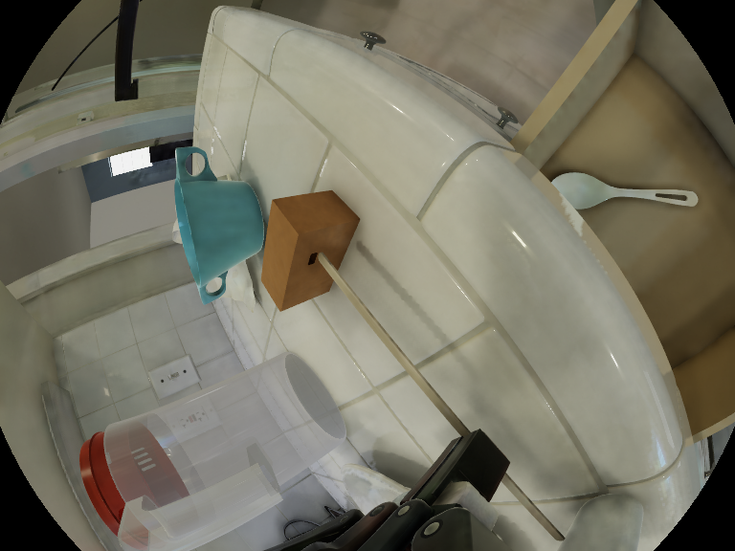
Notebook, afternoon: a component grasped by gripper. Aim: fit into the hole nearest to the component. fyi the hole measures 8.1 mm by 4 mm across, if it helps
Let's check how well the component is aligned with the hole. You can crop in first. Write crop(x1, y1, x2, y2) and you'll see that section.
crop(280, 210, 380, 310)
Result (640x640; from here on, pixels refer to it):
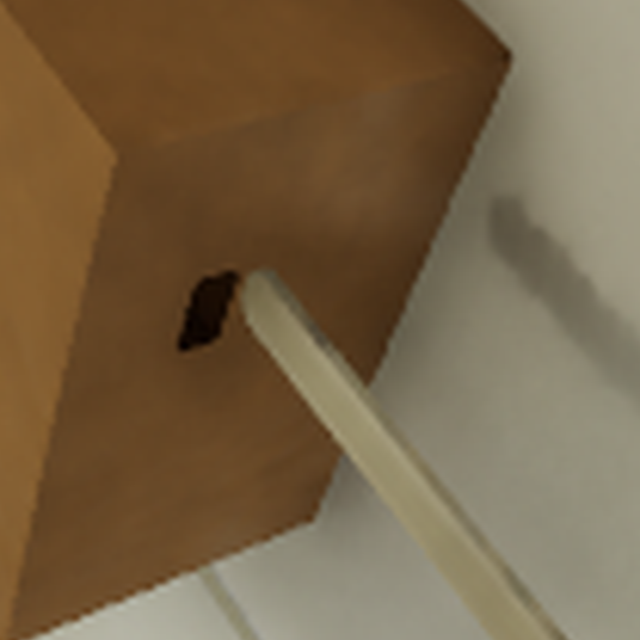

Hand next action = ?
Roll the component 3° clockwise, as seen from its rear end. Shift the component 3.7 mm left and 4.7 mm to the far side. Then push it straight in.

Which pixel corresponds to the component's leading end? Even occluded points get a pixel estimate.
(251,285)

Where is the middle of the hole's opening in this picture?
(207,311)

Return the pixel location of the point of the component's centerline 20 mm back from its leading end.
(412,490)

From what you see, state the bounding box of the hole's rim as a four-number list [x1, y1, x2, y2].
[176, 271, 238, 351]

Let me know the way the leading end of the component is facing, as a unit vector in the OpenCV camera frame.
[-0.60, -0.71, 0.36]

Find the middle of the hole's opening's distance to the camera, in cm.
13.1 cm

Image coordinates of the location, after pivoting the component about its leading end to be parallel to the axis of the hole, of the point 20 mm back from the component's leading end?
(415,490)

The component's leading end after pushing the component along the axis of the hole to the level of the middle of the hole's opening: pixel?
(227,254)

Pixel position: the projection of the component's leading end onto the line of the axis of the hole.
(230,342)

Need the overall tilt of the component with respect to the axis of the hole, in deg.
1°
